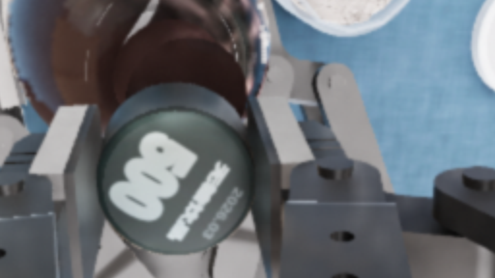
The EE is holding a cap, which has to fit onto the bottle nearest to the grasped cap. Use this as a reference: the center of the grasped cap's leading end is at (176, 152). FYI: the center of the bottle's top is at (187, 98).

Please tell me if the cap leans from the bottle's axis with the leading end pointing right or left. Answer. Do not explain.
Right
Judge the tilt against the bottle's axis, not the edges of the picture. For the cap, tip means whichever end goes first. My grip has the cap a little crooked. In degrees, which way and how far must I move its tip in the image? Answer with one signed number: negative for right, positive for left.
12°
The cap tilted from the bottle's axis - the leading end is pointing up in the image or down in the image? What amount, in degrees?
Up, 1 degree
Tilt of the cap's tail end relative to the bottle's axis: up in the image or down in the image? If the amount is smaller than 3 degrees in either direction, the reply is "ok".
ok
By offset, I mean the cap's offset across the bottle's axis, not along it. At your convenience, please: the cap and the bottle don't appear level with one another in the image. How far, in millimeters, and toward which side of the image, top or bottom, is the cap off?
Toward the bottom, 9.0 mm
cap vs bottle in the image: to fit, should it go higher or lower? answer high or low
high
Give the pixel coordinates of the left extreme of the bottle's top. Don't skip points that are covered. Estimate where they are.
(124, 103)
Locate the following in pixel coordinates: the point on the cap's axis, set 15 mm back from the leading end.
(176, 184)
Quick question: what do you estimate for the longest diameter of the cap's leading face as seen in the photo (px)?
148 px
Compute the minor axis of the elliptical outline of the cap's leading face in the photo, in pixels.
136 px
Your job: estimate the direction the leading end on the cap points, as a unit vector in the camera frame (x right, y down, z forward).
[-0.05, -0.32, 0.94]
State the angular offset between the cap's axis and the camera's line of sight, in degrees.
22 degrees
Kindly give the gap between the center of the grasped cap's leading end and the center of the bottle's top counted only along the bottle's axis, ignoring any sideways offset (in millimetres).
5.1 mm
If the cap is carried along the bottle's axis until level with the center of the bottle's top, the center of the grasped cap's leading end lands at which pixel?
(170, 143)
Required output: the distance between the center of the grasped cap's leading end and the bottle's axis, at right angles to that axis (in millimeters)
9.6 mm
